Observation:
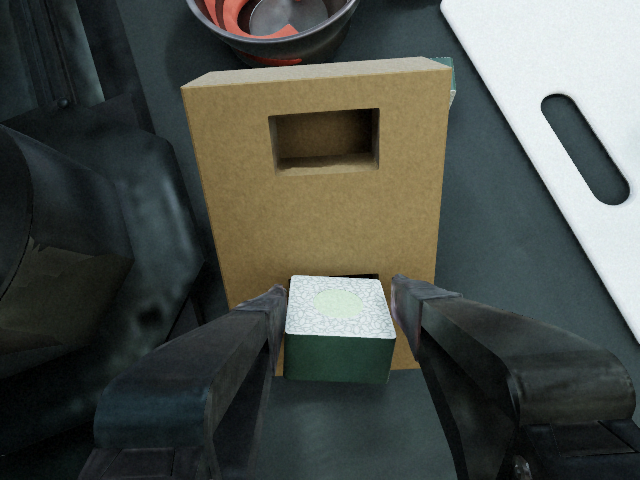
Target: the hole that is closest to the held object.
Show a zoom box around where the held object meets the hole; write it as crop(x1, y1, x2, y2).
crop(280, 230, 450, 400)
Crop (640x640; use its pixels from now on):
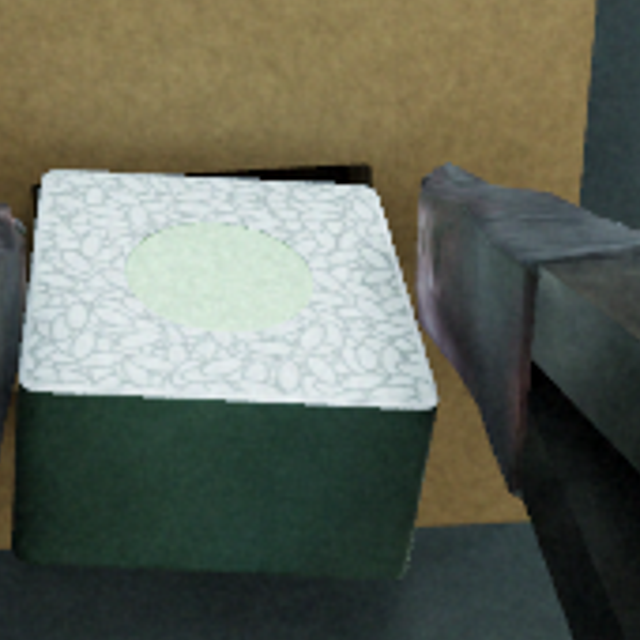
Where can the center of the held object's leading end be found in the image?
(202, 255)
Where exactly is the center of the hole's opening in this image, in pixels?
(205, 253)
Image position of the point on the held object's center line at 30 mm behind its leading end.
(215, 437)
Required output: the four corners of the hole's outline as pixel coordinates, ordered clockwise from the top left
(30, 182), (371, 162), (370, 319), (49, 337)
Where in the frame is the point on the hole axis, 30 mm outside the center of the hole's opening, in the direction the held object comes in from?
(217, 441)
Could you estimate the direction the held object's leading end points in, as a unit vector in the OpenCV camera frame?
[-0.01, -0.44, 0.90]
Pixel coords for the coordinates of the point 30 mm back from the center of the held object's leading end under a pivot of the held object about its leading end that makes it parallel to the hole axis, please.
(214, 449)
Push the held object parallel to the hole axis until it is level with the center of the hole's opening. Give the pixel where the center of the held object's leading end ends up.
(201, 242)
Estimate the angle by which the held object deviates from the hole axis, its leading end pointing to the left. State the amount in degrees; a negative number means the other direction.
0.2
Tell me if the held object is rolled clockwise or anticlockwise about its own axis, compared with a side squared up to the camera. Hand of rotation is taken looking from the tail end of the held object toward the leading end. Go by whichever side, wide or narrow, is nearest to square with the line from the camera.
clockwise
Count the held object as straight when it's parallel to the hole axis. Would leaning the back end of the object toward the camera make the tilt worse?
Yes
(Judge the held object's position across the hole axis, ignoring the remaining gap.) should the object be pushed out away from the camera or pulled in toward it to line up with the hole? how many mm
pushed out away from the camera, 1.5 mm
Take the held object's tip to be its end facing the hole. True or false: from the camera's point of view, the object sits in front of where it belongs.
True
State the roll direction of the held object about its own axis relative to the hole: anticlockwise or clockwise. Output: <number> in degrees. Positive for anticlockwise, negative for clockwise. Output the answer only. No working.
-7.6
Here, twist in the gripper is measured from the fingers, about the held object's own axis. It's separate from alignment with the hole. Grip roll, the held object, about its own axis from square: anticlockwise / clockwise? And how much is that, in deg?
clockwise, 6.8°
